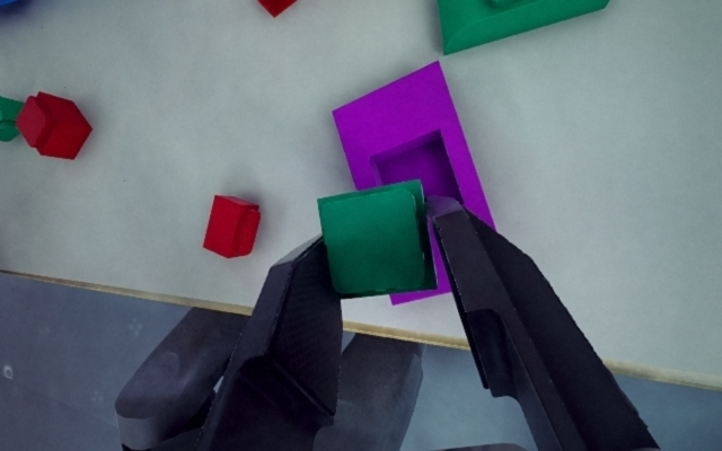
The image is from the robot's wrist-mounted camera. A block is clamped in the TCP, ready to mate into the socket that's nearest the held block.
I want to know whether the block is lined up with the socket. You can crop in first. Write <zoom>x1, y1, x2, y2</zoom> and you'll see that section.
<zoom>280, 90, 580, 390</zoom>
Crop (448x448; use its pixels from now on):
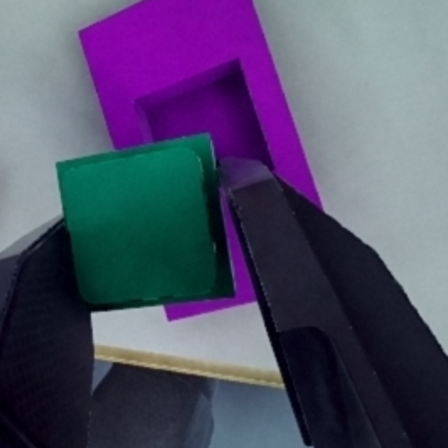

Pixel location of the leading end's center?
(156, 221)

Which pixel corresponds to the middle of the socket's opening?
(200, 133)

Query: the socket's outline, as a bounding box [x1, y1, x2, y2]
[131, 57, 276, 204]

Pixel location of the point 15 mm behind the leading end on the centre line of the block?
(144, 225)

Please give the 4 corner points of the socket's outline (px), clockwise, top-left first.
(131, 100), (239, 57), (276, 168), (164, 204)

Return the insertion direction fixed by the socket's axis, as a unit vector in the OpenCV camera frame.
[0.31, -0.04, 0.95]

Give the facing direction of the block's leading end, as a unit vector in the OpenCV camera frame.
[0.24, -0.01, 0.97]

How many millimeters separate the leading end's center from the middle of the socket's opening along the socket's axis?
Can't tell exactly from nearly end-on: roughly 16 to 30 mm. A side view would help.

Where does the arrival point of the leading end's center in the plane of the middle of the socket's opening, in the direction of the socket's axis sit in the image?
(176, 215)

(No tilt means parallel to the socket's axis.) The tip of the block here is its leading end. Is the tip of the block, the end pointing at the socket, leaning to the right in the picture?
No

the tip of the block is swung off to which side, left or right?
left

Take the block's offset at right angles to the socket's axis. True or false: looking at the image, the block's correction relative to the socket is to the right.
True

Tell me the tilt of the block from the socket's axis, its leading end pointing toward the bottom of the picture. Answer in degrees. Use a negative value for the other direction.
1

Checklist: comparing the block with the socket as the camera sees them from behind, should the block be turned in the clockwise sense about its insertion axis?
No

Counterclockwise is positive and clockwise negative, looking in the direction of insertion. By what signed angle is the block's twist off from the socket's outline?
-8°

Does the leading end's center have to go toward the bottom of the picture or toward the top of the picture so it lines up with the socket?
Up

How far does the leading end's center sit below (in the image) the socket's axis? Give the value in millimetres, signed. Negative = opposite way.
23.0

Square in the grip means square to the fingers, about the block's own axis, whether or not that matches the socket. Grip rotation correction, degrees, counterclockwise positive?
+8°

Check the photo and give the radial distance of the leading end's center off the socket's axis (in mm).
24.0 mm
